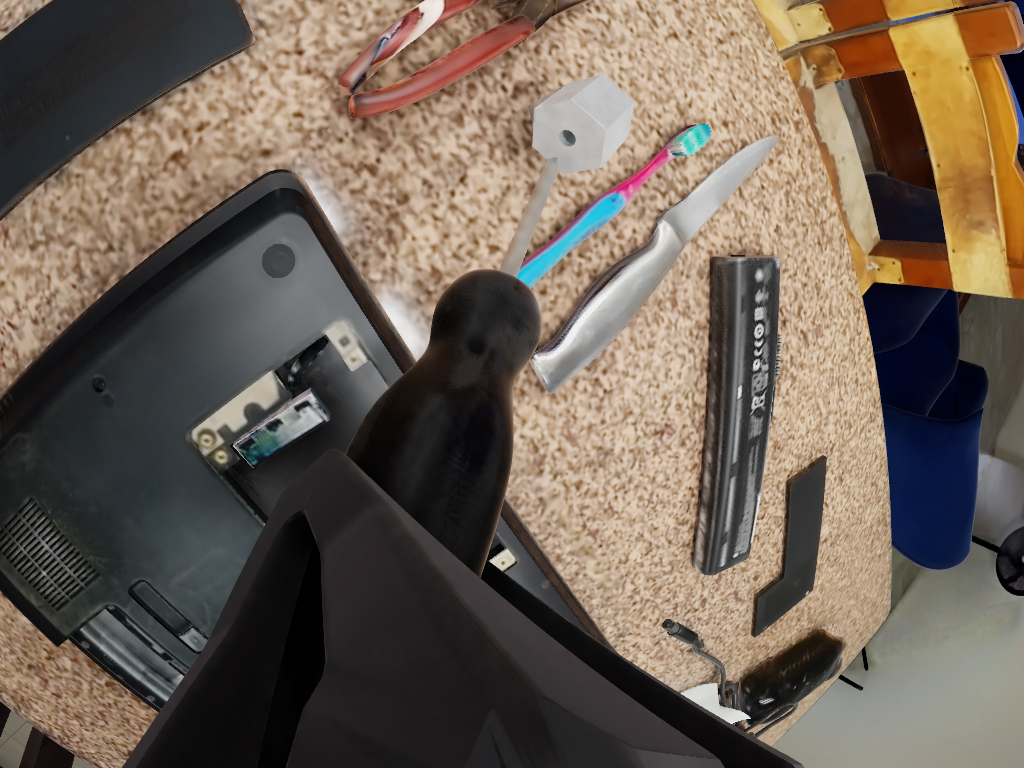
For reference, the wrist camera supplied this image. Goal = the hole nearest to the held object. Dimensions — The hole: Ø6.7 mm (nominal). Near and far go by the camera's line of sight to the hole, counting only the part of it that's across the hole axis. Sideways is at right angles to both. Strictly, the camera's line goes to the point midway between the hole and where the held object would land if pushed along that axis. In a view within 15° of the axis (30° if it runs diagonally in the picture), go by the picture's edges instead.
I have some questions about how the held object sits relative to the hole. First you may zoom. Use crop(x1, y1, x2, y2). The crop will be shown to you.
crop(480, 70, 600, 190)
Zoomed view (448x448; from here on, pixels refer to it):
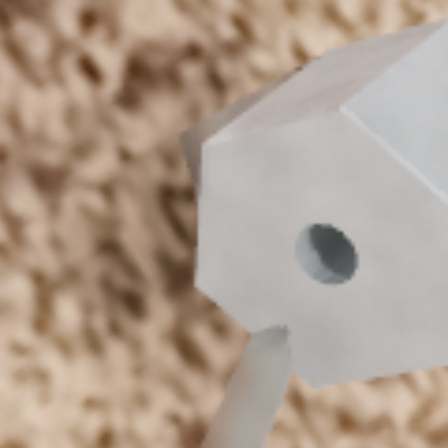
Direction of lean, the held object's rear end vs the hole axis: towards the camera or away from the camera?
Towards
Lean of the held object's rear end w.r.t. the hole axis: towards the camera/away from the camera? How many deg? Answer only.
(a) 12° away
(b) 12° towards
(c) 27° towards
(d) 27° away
b
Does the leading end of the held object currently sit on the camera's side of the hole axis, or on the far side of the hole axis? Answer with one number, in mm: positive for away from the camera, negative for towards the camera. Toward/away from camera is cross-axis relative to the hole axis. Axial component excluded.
7
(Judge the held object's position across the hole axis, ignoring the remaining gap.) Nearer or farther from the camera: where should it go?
nearer
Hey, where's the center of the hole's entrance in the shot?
[326, 254]
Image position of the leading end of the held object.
[281, 329]
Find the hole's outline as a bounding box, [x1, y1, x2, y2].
[294, 224, 357, 284]
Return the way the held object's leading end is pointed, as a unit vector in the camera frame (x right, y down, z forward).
[0.24, -0.77, 0.59]
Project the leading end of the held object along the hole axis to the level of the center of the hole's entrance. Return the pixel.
[301, 310]
